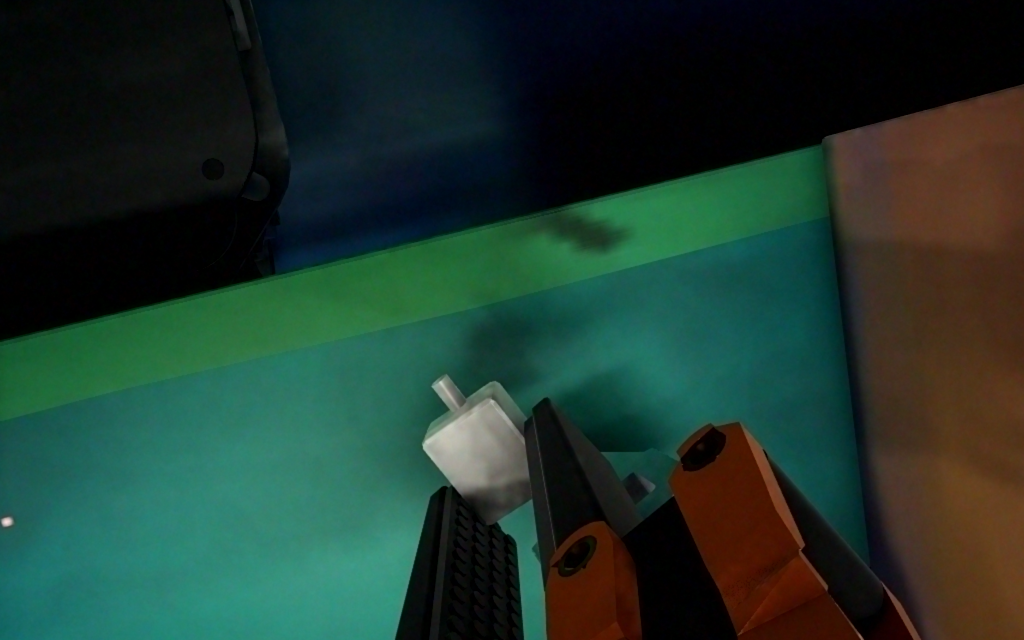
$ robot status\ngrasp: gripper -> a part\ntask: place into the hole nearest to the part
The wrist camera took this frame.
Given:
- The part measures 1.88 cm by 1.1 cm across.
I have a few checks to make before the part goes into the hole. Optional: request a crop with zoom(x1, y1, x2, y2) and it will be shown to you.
zoom(390, 280, 750, 640)
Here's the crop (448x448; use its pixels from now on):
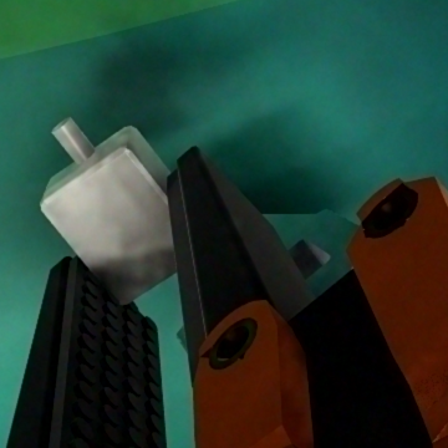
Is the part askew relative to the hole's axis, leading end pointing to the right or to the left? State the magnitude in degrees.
0°
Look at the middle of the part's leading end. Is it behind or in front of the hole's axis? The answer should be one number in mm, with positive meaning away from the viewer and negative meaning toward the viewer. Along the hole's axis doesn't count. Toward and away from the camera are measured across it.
-0.9
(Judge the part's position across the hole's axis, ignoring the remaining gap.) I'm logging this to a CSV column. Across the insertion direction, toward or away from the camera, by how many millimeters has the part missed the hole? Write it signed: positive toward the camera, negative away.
0.9
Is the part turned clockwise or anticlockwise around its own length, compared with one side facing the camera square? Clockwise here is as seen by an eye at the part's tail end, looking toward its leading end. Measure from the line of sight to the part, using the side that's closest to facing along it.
Clockwise
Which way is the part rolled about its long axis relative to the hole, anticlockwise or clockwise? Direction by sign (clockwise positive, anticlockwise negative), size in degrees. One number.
+19
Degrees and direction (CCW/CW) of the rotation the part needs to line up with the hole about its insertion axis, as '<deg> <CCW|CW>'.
19 CCW
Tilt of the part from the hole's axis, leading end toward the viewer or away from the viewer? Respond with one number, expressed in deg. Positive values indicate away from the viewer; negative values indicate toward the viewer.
+1
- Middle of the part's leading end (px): (167, 266)
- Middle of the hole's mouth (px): (270, 286)
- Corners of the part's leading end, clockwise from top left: (126, 279), (212, 223), (212, 252), (120, 311)
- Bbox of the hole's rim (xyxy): [212, 237, 332, 340]
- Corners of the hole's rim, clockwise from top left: (212, 314), (303, 237), (332, 257), (234, 340)
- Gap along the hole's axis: 15.0 mm
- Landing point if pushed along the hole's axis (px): (218, 331)
